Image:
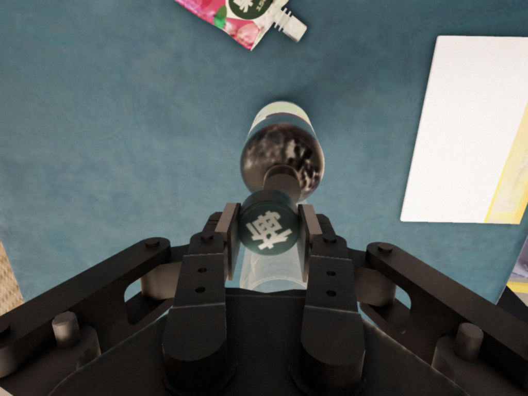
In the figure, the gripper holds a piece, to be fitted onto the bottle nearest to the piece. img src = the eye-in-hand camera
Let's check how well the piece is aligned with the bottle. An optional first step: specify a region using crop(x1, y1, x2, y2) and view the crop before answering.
crop(210, 130, 350, 270)
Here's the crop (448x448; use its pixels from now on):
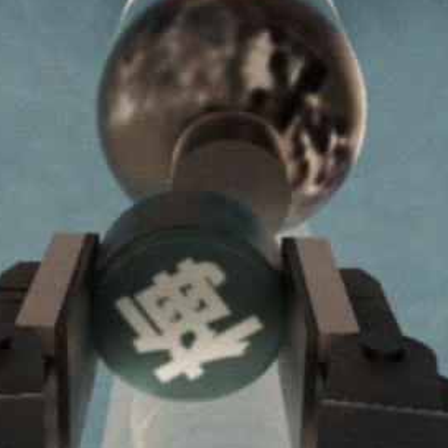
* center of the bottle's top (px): (230, 197)
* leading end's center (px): (189, 274)
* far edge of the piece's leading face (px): (188, 353)
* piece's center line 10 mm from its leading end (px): (188, 305)
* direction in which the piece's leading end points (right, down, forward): [0.03, -0.42, 0.91]
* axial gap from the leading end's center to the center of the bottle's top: 40.0 mm
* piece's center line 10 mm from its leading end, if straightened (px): (187, 305)
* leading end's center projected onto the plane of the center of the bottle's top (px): (196, 178)
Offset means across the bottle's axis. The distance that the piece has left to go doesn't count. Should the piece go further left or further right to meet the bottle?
right
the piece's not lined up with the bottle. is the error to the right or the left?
to the left
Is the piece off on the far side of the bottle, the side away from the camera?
No
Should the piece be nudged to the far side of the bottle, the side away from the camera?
Yes
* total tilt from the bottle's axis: 1°
